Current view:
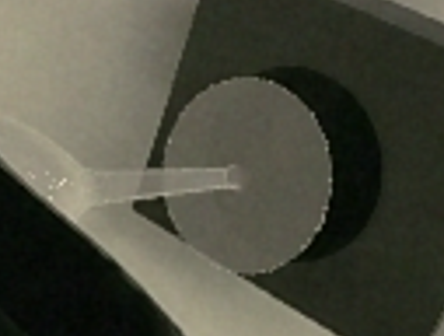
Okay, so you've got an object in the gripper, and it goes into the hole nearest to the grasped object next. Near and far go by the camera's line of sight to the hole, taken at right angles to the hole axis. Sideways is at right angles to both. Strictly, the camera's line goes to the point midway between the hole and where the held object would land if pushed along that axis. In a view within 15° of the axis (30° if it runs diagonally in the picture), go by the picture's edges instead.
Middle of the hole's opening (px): (290, 165)
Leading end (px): (244, 176)
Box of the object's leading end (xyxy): [165, 78, 332, 273]
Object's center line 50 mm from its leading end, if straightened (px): (149, 209)
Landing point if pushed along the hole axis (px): (256, 171)
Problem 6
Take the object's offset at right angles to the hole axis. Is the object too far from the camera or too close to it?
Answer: Too far from the camera, by 11.6 mm.
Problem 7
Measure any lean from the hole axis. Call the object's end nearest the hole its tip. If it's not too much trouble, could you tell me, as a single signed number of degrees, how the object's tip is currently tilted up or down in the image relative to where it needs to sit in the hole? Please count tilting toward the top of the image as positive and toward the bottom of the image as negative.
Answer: -7°
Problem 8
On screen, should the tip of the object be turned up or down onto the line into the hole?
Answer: up
